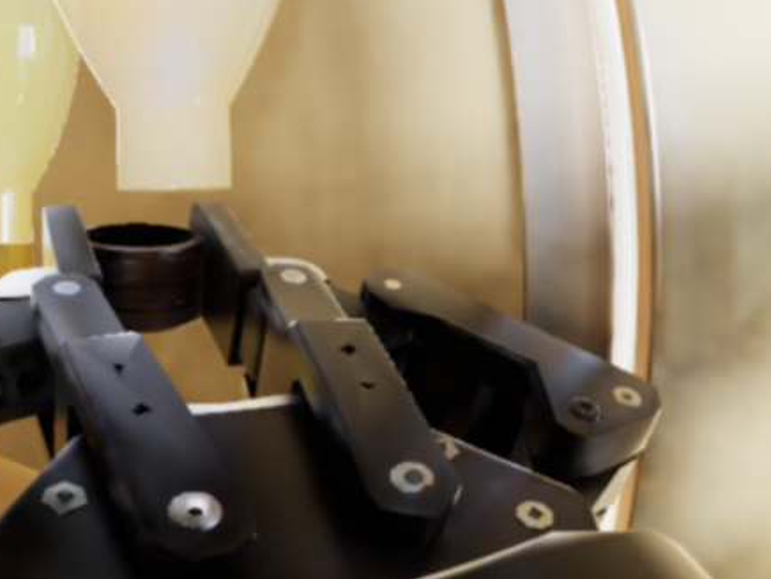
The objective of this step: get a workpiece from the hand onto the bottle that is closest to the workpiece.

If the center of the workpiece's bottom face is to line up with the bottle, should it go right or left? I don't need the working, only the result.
right
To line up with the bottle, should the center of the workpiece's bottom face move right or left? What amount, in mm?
right, 8 mm
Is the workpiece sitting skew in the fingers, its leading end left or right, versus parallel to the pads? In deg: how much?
0°
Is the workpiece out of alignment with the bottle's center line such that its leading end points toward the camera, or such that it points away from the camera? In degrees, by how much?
toward, 12°
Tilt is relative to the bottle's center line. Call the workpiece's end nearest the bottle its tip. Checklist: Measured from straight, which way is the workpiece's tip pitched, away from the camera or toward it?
The tip is pitched 12° toward the camera.
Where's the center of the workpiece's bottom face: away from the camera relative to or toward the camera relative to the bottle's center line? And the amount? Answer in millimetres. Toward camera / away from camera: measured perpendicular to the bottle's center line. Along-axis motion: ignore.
Hard to tell from this view: probably between 17 mm toward and 7 mm away. A closer look or another angle would help.
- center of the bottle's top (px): [174, 188]
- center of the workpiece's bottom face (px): [138, 234]
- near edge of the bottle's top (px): [175, 184]
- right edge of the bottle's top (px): [232, 187]
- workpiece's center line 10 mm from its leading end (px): [137, 278]
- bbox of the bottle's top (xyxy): [118, 184, 231, 192]
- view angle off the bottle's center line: 86°
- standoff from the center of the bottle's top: 10 mm
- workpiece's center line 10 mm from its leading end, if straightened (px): [138, 279]
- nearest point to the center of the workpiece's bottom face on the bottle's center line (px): [174, 234]
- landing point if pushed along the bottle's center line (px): [138, 190]
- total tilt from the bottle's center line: 12°
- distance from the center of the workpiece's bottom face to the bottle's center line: 8 mm
